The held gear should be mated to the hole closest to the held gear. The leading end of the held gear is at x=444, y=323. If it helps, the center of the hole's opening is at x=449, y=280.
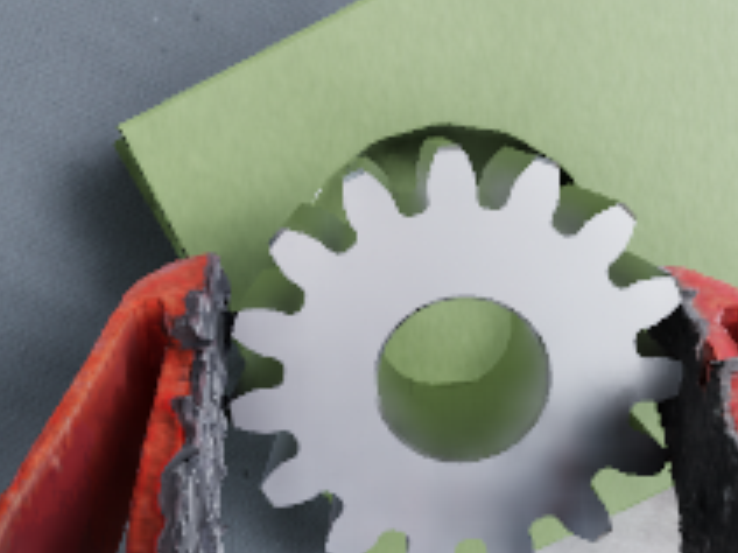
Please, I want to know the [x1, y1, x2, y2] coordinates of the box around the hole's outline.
[291, 123, 608, 422]
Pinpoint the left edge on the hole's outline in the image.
x=290, y=281
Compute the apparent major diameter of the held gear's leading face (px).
372
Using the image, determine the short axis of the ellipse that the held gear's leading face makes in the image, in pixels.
354
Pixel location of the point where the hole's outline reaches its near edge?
x=446, y=123
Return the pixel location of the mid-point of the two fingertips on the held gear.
x=450, y=323
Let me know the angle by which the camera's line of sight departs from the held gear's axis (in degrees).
13
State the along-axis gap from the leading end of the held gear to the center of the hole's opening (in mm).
24.8
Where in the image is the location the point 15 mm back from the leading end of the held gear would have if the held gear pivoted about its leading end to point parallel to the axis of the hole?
x=444, y=371
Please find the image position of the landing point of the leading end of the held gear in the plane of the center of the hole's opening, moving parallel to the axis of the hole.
x=444, y=264
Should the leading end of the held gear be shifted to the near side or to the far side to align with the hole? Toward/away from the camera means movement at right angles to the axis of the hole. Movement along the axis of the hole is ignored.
Far side
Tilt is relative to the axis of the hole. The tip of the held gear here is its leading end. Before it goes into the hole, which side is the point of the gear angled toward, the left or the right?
It's angled toward the left.
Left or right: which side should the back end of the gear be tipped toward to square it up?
Left
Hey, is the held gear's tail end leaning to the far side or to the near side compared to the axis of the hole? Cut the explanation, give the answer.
Near side
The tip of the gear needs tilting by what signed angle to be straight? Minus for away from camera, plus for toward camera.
+7°
